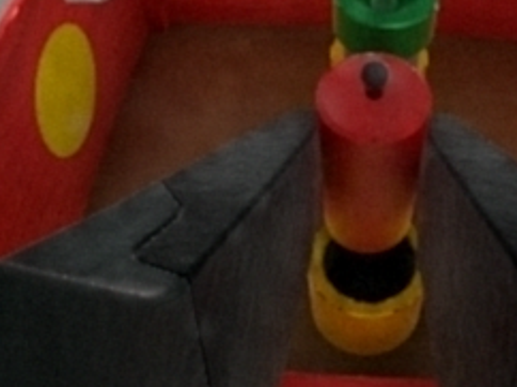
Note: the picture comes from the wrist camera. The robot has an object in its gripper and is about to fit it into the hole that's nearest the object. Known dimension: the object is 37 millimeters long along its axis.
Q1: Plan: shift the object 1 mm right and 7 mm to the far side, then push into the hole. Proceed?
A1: Not yet. That move goes the wrong way. Tilt the object's top 5° to the far side, pivoting on its bottom. Shift the object 1 mm right and 7 mm to the near side. Then push it straight in.
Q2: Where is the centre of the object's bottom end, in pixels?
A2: [367, 215]
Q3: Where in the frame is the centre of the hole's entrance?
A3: [369, 259]
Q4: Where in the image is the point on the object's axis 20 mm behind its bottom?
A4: [371, 147]
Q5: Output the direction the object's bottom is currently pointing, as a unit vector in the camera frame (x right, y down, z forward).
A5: [-0.05, 0.52, 0.86]
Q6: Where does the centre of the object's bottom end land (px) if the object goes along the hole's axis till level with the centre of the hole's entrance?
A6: [367, 225]
